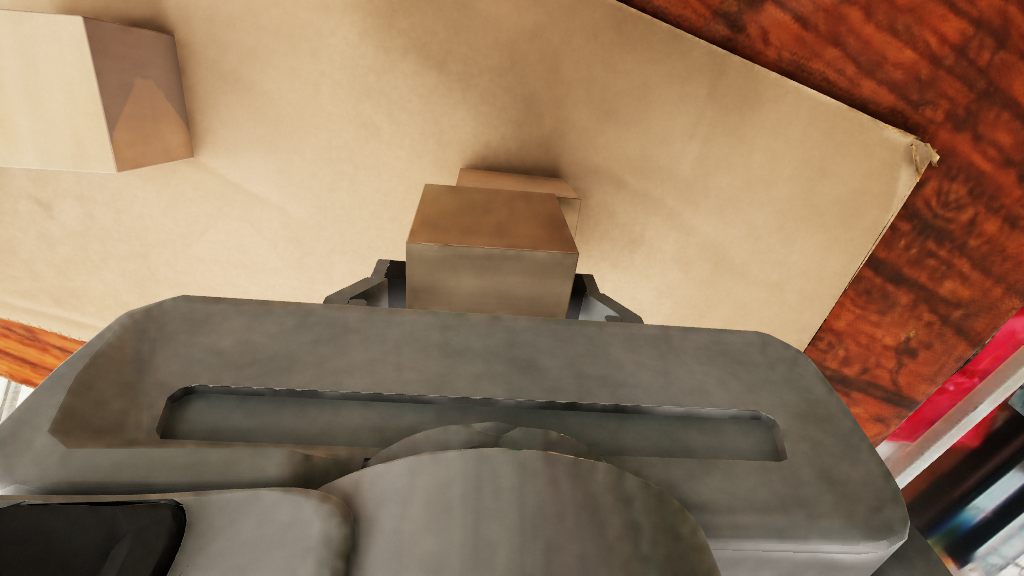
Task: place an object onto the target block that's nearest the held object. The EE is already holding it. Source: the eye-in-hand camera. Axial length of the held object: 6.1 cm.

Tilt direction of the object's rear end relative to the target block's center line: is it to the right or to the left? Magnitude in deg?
left, 1°
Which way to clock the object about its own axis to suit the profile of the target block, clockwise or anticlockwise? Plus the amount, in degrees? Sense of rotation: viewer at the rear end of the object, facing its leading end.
clockwise, 1°
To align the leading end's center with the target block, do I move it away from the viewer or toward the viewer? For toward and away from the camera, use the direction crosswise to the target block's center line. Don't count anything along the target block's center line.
away
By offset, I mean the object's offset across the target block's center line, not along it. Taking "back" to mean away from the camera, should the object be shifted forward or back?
back
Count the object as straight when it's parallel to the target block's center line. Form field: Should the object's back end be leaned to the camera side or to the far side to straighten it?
The back end should be leaned 9° to the camera side.
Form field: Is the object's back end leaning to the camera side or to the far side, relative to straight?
The back end leans 9° to the far side.
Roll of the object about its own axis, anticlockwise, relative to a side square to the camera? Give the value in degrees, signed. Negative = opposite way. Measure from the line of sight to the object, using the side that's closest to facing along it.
-6
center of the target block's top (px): (512, 251)
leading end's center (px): (485, 247)
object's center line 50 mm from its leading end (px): (486, 305)
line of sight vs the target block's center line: 18°
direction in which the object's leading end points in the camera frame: [-0.06, -0.51, 0.86]
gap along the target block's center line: 0.5 cm
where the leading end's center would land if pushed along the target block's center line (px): (485, 244)
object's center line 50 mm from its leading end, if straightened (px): (486, 285)
